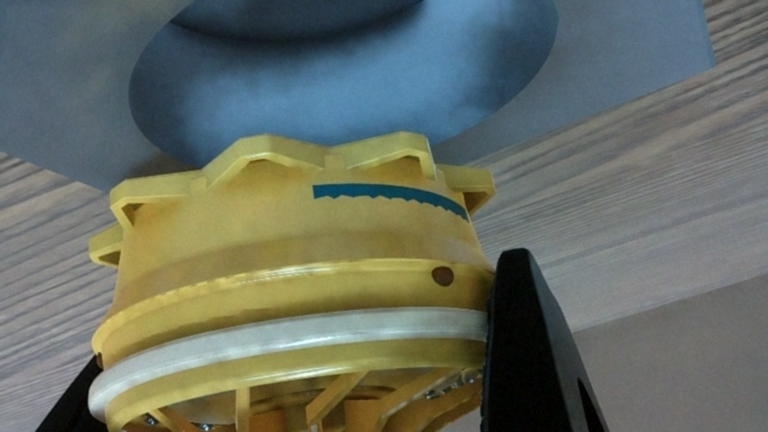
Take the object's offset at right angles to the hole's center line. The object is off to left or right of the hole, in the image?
Left

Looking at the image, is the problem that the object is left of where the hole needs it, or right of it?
It's left of it.

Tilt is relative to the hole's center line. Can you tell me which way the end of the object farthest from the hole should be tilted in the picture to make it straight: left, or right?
Right

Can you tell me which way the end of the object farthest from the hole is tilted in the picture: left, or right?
Left

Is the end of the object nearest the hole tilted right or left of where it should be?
right

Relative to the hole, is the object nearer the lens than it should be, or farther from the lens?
Farther

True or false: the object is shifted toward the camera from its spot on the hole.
False

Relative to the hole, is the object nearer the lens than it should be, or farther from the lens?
Farther
